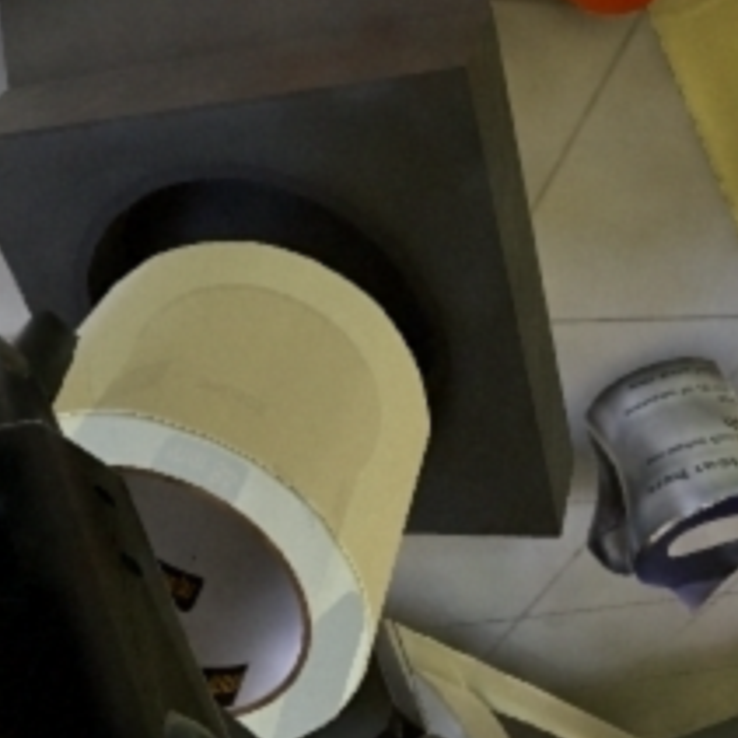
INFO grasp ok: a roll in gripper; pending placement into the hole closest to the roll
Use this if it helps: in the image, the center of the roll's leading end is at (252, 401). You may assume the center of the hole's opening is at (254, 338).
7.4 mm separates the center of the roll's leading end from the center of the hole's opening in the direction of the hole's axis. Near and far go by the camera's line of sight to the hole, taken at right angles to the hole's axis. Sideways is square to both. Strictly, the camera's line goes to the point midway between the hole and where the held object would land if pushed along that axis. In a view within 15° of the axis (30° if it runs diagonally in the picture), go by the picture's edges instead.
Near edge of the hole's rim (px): (324, 204)
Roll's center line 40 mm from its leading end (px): (170, 561)
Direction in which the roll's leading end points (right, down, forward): [0.25, -0.51, 0.82]
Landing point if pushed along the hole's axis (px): (266, 373)
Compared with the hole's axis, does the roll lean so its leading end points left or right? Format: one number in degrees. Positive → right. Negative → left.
0.0
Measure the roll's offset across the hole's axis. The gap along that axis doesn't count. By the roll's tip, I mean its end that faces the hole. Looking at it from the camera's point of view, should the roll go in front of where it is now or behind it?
front
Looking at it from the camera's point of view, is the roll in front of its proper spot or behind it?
behind
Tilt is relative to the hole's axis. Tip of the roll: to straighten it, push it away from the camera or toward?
Toward
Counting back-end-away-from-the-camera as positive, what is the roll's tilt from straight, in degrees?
-8.1 degrees
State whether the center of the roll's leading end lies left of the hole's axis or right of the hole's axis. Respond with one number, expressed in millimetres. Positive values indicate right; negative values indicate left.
5
